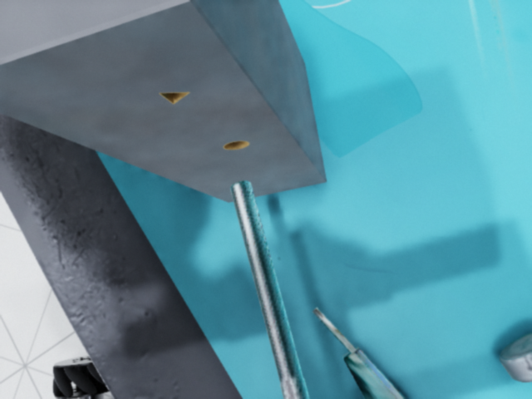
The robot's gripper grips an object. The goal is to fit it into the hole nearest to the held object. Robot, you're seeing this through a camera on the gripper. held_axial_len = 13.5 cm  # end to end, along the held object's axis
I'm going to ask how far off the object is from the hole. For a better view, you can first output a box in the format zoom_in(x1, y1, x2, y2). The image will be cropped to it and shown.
zoom_in(120, 80, 350, 310)
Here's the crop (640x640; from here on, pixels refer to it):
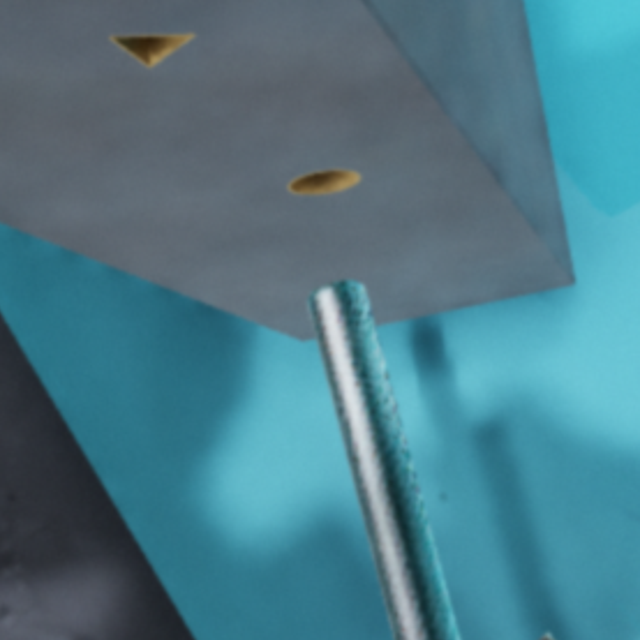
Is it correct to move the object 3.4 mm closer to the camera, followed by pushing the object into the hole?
No. That move goes the wrong way. Tilt the object's tail end 6° left, pivoting on its leading end. Move the object 3.4 mm farther from the camera. Then push it straight in.
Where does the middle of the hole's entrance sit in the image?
x=324, y=182
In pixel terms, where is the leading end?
x=334, y=288
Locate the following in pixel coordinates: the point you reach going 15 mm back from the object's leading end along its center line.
x=377, y=453
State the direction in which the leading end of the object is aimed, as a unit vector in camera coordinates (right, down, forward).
[-0.26, -0.94, 0.21]
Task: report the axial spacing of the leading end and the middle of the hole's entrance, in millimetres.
10.9
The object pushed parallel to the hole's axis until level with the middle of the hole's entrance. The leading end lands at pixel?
x=317, y=171
